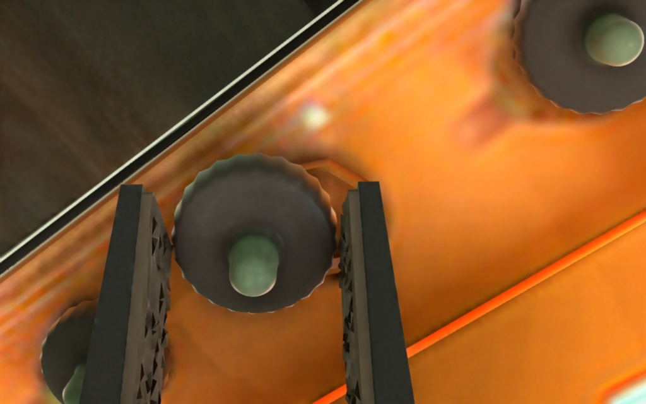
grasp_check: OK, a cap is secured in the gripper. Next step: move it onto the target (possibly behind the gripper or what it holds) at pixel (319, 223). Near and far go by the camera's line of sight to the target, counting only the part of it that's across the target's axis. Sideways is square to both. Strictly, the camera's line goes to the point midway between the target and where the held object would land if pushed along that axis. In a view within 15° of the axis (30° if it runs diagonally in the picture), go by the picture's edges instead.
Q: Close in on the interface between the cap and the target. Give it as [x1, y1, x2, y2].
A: [110, 0, 480, 370]
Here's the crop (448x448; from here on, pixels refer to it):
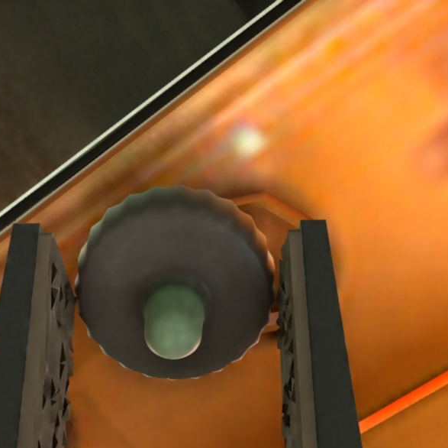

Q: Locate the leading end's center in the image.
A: (177, 274)

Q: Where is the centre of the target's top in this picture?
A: (253, 270)

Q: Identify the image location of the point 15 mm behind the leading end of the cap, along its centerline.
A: (174, 313)

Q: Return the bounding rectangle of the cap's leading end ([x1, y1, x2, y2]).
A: [78, 182, 274, 357]

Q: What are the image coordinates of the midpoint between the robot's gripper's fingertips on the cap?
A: (174, 265)

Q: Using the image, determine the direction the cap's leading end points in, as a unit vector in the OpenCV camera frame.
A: [-0.06, -0.41, 0.91]

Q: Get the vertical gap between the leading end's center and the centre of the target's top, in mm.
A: 19.0 mm

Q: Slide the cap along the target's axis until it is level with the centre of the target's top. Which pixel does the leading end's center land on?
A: (195, 240)

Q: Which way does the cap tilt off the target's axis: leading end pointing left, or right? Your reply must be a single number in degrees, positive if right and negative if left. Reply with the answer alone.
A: -10

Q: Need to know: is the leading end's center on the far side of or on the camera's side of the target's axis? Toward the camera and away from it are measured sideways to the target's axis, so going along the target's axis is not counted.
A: camera's side

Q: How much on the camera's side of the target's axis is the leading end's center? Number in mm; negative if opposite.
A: 1.2

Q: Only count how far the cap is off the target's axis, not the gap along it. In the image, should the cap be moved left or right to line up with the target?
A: Right

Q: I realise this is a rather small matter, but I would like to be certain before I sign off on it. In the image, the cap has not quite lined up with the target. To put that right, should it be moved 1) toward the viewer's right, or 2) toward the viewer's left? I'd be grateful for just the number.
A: 1
